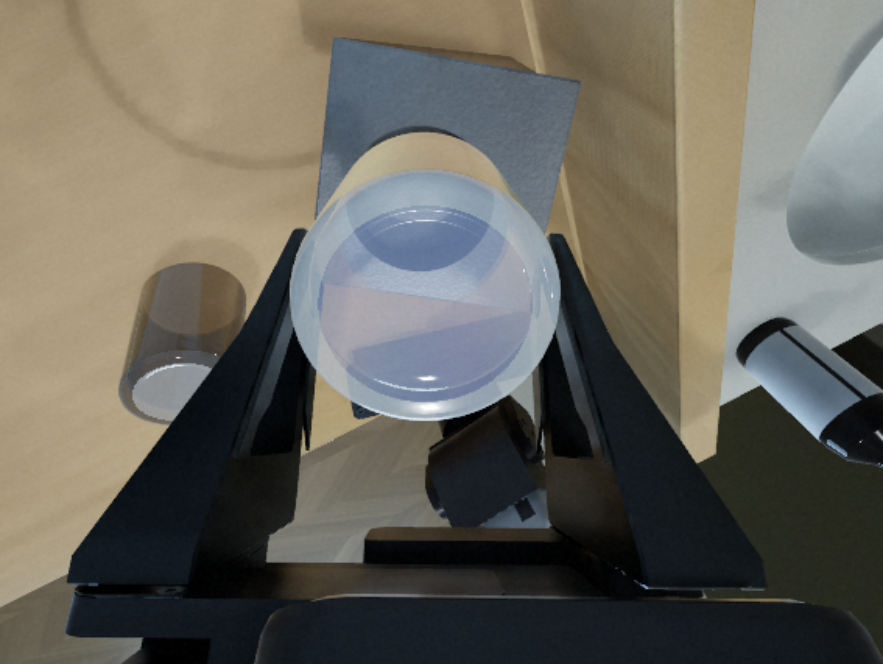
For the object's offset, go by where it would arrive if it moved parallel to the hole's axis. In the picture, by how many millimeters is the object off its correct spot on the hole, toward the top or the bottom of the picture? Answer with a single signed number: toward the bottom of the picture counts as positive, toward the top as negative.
-3.3 mm

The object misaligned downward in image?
No

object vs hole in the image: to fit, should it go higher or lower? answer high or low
low
